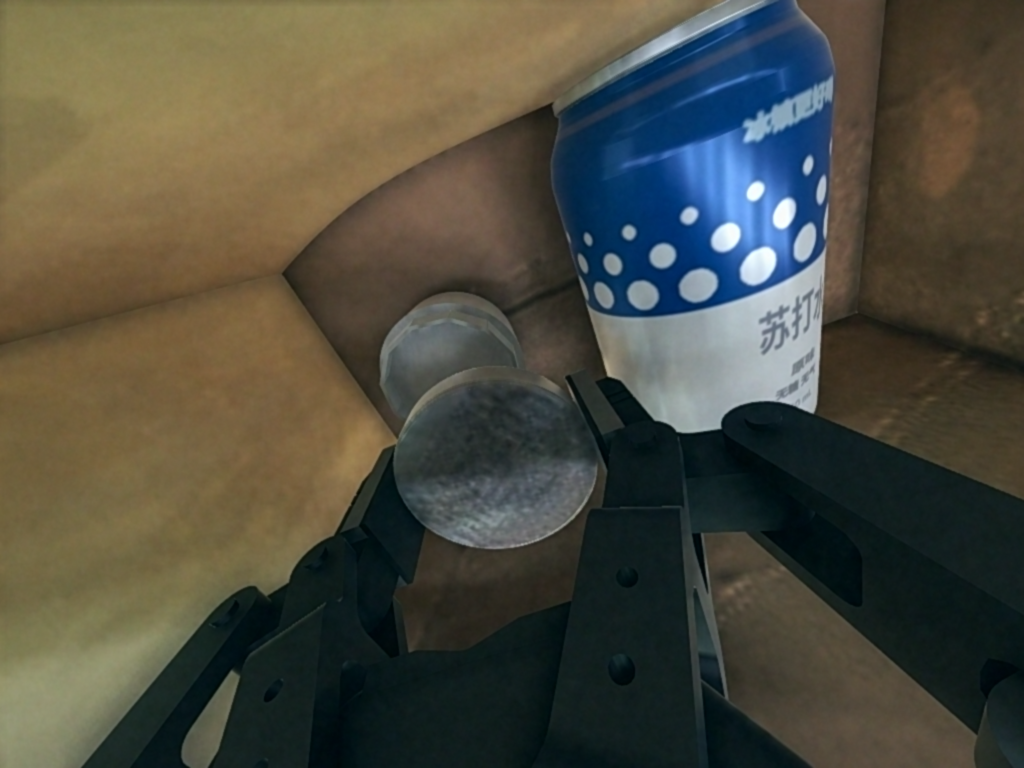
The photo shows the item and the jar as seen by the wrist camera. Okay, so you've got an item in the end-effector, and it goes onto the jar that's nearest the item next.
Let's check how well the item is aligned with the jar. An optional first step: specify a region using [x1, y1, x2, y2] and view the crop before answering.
[220, 240, 620, 640]
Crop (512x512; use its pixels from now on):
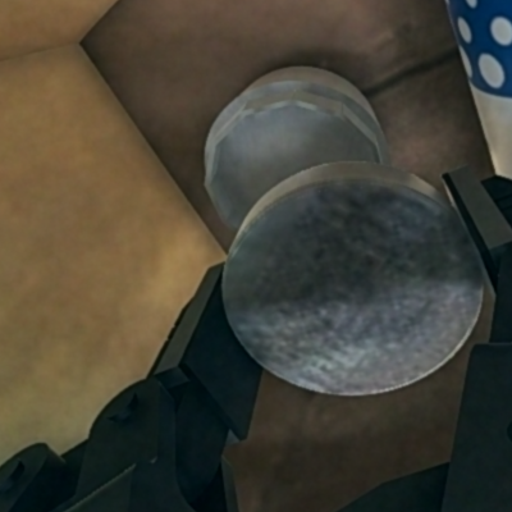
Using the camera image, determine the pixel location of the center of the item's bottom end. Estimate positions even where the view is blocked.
(354, 270)
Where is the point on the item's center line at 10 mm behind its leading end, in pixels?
(354, 296)
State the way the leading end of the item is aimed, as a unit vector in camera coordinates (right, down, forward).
[-0.04, -0.39, 0.92]
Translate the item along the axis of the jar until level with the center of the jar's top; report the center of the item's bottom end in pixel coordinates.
(353, 209)
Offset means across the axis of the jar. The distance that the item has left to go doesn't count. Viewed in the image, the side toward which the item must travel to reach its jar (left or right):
Left
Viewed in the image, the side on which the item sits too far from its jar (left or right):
Right
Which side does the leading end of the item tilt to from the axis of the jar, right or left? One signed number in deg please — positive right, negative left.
1.6
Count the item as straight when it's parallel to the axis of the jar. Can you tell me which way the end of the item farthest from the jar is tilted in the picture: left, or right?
Left
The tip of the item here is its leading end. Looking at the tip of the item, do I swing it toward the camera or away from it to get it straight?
Toward
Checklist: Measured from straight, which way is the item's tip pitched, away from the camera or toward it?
The tip is pitched 6.8° away from the camera.
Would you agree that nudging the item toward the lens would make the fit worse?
No
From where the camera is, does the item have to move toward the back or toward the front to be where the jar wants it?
front
